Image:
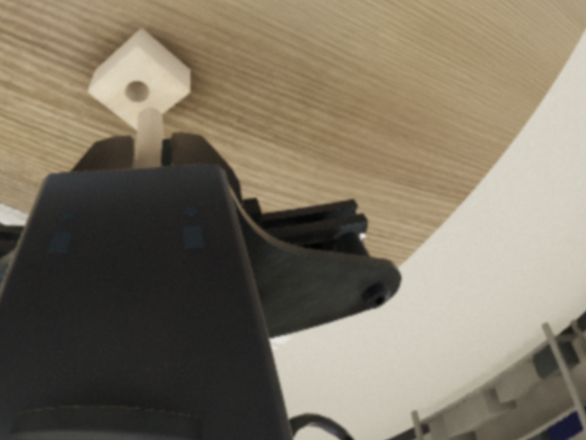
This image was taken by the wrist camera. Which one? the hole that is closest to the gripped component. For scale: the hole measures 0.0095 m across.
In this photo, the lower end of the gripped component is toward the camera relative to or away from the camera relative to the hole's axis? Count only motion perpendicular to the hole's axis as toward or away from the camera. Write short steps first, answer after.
Leading end at x=149, y=116, hole at x=137, y=92
Gap along the axis ≈ 19.2 mm
Pushed straight in, it lands at x=153, y=88
Its miss has a component of 6.4 px toward the camera
Scale that way ≈ 2.12 px/mm
Offset = 6.4 / 2.12 = 3.0 mm
Final answer: toward

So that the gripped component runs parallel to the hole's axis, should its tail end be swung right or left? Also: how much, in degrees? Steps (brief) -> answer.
Leading end at x=149, y=116
20 mm back along its center line: x=150, y=152
If it were straight, that would be at x=145, y=152
The difference has a component of 5.6 px right
At about 3.12 px/mm, that's 5.6 / 3.12 = 1.8 mm
Its tail end leans asin(1.8 / 20) = 5° that way, so its leading end points left
Final answer: left, 5°

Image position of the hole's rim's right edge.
x=149, y=94

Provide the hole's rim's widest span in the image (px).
25 px

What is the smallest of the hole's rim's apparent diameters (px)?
20 px

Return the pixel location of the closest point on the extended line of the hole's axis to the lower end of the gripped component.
x=131, y=120

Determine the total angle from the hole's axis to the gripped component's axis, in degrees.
5°
